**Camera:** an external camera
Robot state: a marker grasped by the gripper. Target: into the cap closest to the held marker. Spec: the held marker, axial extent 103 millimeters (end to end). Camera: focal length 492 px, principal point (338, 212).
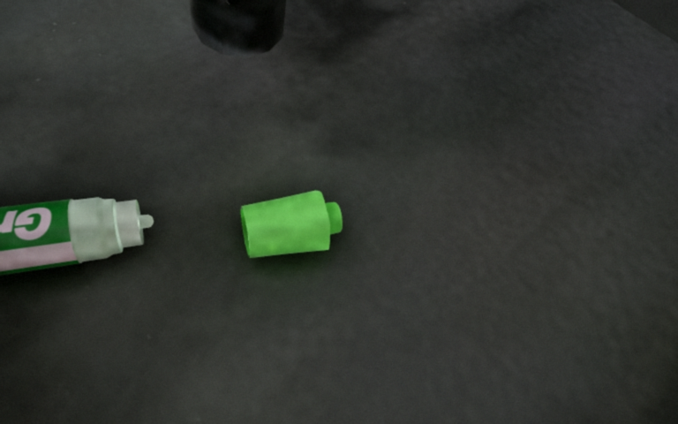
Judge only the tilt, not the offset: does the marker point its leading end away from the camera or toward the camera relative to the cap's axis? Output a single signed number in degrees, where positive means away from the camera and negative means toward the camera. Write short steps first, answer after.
If it were straight, the marker would be seen about 95° from end-on
It's seen about 93° from end-on
Its rear end leans 95 - 93 = 2° toward the camera, so its leading end points away from the camera
So: +2

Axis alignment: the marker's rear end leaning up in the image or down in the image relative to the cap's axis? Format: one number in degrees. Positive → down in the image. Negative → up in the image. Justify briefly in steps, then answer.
Leading end at (153, 220)
30 mm back along its center line: (35, 235)
If it were straight, that would be at (36, 237)
The difference has a component of 1.9 px up in the image
At about 3.74 px/mm, that's 1.9 / 3.74 = 0.5 mm
Its rear end leans asin(0.5 / 30) = 1° that way, so its leading end points down in the image
So: -1

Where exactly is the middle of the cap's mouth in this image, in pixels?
(245, 232)

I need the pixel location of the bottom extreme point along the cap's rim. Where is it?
(248, 255)

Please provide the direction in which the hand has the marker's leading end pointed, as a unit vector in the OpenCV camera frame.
[0.95, -0.13, 0.29]

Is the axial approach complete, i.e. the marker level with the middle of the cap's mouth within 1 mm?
no

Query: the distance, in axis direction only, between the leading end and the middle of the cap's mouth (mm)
24.4 mm

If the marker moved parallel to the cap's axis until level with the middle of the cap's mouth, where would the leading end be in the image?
(239, 207)

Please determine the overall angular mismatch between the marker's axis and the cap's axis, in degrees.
2°
